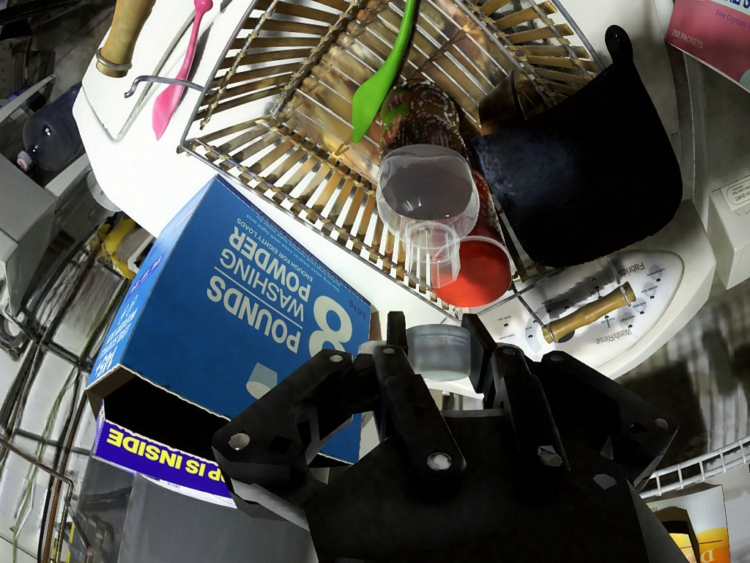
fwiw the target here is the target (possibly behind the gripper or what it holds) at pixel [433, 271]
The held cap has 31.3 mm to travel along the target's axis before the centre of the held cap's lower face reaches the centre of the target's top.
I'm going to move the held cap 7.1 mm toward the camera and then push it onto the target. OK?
No. Swing the held cap's rear end 14° toward the camera, pivoting on its leading end. Then make that move, and push it straight on.
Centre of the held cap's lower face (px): x=435, y=334
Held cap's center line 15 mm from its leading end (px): x=436, y=367
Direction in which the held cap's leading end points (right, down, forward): [0.05, -0.90, 0.43]
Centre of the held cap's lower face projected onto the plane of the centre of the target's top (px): x=434, y=281
